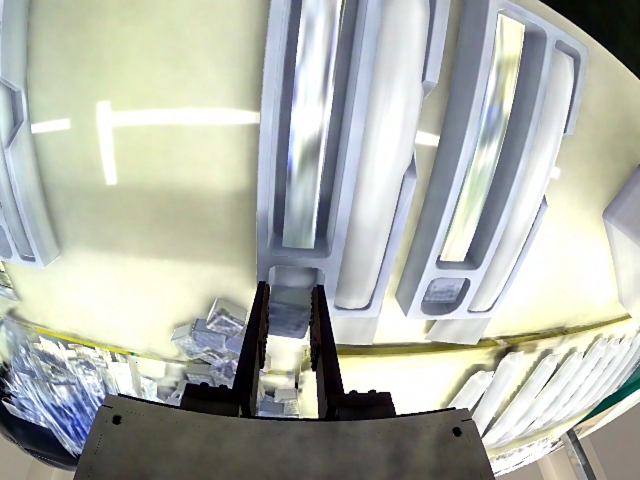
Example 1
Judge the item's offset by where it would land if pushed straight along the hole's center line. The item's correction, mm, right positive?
4.3 mm
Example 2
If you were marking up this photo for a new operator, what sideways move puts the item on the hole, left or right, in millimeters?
Right, 4.3 mm
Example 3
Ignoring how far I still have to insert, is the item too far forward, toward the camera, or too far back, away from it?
It's too far back.
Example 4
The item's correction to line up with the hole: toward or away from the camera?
Toward
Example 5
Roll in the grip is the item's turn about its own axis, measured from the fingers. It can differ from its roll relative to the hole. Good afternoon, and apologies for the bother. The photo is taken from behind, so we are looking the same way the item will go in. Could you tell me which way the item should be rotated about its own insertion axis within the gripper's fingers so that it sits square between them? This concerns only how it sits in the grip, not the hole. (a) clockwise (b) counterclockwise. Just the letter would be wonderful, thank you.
b
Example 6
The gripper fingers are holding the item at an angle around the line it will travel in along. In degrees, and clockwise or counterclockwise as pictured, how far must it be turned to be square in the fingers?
7 degrees, counterclockwise
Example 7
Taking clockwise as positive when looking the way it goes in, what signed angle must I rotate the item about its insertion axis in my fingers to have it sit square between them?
-7°
